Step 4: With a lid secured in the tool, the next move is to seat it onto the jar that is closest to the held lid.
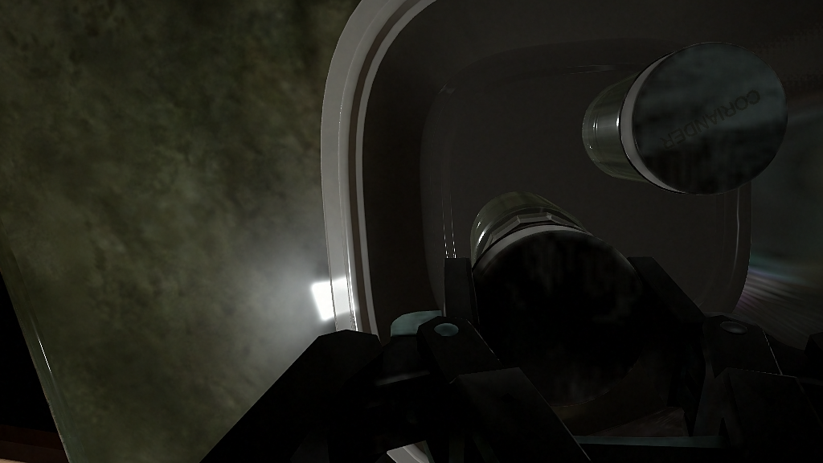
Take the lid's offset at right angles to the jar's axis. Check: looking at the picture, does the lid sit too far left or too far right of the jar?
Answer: Too far left

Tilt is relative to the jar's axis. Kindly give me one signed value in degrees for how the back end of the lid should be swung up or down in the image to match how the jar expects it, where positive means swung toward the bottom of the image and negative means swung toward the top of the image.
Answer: +1.9°

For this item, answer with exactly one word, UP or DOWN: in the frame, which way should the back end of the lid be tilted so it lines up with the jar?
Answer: DOWN

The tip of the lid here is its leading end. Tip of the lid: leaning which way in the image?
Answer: Left

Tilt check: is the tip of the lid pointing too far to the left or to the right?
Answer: left

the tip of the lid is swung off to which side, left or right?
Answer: left

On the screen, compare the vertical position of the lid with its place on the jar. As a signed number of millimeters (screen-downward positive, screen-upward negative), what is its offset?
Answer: +2.4 mm
